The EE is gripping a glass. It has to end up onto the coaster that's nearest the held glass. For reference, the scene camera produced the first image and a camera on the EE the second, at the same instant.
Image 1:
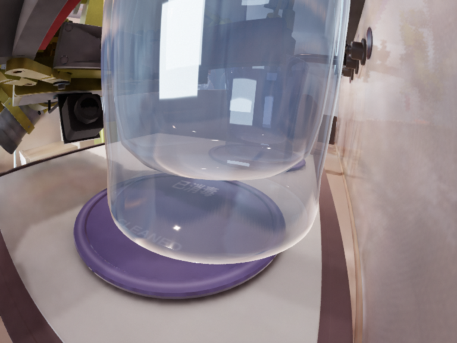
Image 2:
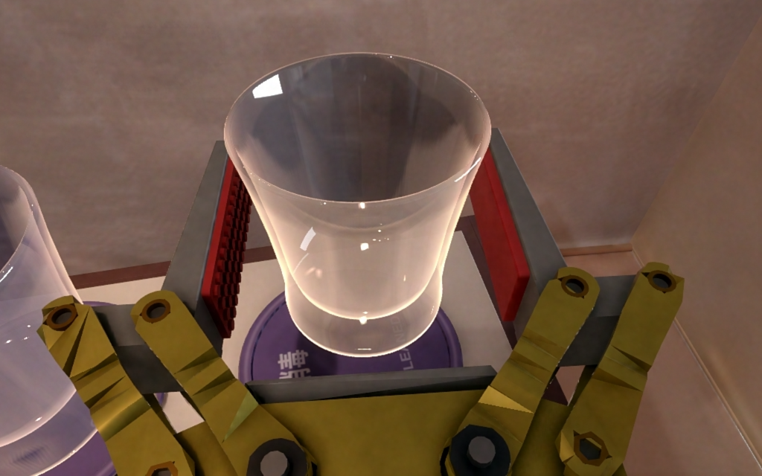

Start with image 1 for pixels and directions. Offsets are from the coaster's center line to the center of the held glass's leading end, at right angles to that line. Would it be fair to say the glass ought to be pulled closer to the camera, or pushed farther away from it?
pushed
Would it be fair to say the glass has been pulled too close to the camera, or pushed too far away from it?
pulled
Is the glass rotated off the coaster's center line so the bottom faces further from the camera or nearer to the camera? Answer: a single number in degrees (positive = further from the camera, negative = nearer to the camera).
0
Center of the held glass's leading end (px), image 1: x=213, y=197
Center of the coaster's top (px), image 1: x=178, y=208
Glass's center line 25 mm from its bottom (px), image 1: x=217, y=115
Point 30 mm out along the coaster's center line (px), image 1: x=176, y=137
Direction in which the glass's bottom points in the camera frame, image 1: [-0.07, 0.95, 0.32]
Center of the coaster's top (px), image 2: x=351, y=355
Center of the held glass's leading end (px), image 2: x=363, y=290
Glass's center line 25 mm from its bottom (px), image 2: x=362, y=250
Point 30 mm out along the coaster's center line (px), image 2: x=349, y=313
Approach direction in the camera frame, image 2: [-0.01, 0.67, 0.74]
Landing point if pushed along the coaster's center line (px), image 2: x=364, y=310
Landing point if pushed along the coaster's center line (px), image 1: x=212, y=234
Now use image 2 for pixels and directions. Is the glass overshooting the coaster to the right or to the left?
right
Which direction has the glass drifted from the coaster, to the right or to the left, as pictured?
It has drifted to the right.
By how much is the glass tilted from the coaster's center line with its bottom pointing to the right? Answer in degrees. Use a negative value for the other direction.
0
